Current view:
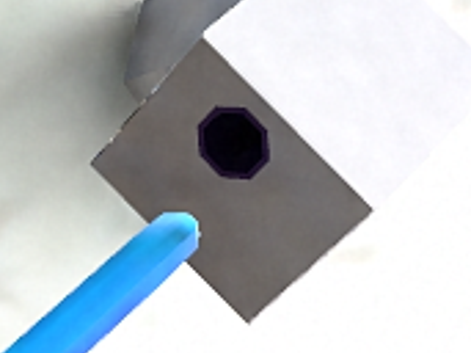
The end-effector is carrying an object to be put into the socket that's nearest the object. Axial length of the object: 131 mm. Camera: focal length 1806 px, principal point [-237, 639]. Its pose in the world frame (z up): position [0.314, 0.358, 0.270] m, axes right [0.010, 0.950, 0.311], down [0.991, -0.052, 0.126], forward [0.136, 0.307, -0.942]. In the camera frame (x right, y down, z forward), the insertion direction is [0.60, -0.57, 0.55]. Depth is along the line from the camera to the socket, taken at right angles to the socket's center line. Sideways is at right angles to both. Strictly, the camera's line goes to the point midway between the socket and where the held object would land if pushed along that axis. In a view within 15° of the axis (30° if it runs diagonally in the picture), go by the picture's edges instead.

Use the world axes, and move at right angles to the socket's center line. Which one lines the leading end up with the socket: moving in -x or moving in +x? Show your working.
Move down in the image ≈ -3.4 mm, along [0.74, 0.61, 0.29]
Move away from the camera ≈ 10.8 mm, along [0.47, -0.16, -0.87]
x: -3.4 × 0.74 + 10.8 × 0.47 = 2.6 mm
Final answer: +x

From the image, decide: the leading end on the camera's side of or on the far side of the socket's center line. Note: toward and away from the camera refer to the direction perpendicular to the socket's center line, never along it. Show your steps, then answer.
Leading end at [186, 226], socket at [233, 143]
Gap along the axis ≈ 31.2 mm
Pushed straight in, it lands at [309, 110]
Its miss has a component of 77.9 px towards the camera
Scale that way ≈ 7.19 px/mm
Offset = 77.9 / 7.19 = 10.8 mm
Final answer: Camera's side

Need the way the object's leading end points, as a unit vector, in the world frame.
[-0.47, 0.78, -0.41]

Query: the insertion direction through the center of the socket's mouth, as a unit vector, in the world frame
[-0.48, 0.77, -0.41]

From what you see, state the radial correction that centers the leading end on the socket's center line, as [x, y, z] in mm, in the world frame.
[2.6, -3.8, -10.4]
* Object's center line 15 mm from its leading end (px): [118, 286]
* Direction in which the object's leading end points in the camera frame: [0.61, -0.56, 0.56]
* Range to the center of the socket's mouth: 24.3 cm
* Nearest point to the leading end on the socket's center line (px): [109, 255]
